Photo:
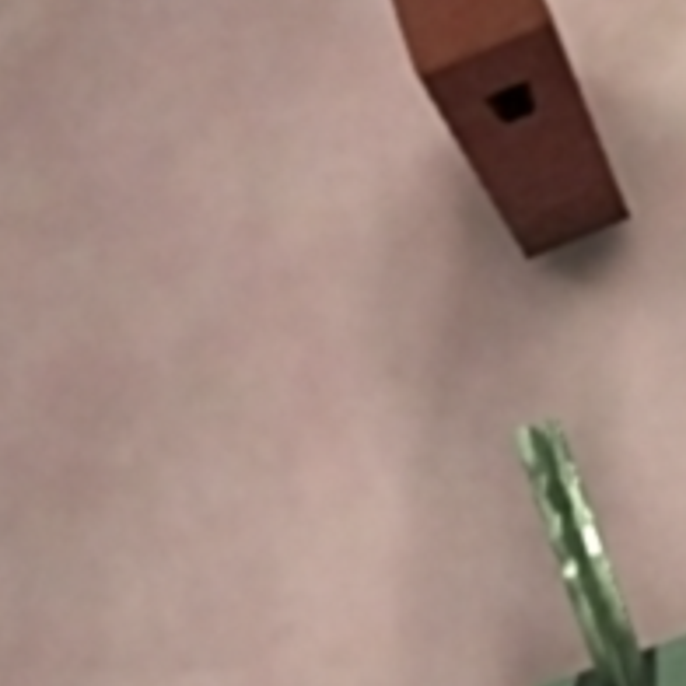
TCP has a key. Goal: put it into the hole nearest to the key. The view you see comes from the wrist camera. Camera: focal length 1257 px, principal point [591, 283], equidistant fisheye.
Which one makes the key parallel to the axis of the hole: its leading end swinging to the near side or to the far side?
Far side
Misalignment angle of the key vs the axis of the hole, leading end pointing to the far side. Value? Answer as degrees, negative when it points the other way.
-4.9
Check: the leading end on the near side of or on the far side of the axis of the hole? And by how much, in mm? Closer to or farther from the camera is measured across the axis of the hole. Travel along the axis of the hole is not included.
Far side, 9 mm
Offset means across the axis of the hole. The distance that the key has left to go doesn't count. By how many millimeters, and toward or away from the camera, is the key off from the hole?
9 mm away from the camera.
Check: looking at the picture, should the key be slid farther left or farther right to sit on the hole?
Farther right
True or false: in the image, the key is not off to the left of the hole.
False
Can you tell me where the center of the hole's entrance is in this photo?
[513, 103]
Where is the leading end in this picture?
[537, 424]
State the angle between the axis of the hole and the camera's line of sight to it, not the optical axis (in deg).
55.4 degrees
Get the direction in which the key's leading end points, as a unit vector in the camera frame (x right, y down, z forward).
[-0.33, -0.87, 0.35]
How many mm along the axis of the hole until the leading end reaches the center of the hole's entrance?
36 mm
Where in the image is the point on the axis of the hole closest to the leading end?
[613, 365]
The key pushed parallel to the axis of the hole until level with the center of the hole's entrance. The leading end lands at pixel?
[450, 170]
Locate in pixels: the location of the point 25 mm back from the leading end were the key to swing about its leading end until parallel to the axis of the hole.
[611, 632]
